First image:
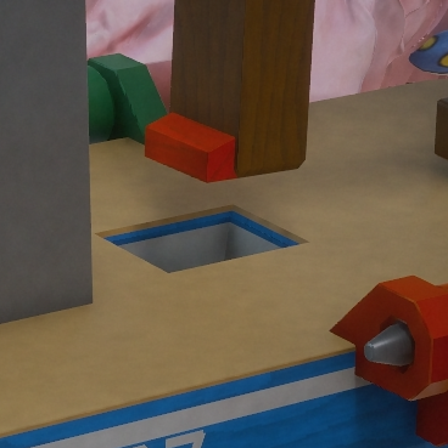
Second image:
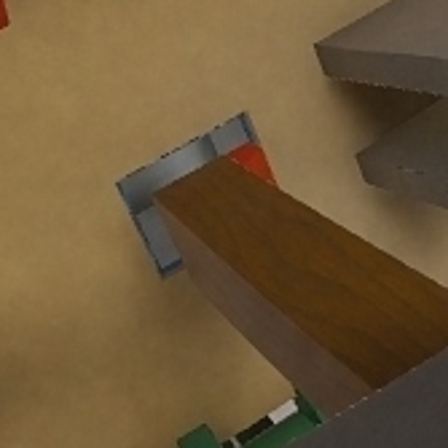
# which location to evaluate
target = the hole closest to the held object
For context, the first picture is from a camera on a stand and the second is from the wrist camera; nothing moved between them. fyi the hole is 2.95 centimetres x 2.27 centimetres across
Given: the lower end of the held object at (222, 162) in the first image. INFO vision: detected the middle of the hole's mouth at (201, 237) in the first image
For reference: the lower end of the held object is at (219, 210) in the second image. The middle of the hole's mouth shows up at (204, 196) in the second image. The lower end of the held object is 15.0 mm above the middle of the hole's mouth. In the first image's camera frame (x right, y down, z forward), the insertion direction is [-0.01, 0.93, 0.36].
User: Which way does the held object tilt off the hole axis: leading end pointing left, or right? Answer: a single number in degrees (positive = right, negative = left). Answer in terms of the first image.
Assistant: -1
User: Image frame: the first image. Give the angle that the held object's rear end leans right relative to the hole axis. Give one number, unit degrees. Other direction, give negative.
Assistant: 1
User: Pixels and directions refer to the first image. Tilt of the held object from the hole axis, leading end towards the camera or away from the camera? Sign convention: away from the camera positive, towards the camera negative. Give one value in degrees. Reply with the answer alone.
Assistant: -3
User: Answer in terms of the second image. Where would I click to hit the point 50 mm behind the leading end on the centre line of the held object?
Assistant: (351, 309)
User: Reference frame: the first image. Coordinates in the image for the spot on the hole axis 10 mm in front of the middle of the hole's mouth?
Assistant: (203, 187)
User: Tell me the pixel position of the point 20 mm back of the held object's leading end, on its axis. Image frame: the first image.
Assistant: (227, 58)
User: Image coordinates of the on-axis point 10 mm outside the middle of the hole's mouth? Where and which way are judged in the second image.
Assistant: (224, 207)
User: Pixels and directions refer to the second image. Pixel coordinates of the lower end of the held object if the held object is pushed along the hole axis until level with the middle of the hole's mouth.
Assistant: (190, 192)
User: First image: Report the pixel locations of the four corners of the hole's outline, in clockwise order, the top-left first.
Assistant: (96, 233), (232, 205), (308, 241), (169, 272)
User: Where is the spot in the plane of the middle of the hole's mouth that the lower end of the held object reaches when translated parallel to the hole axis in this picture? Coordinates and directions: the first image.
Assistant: (220, 238)
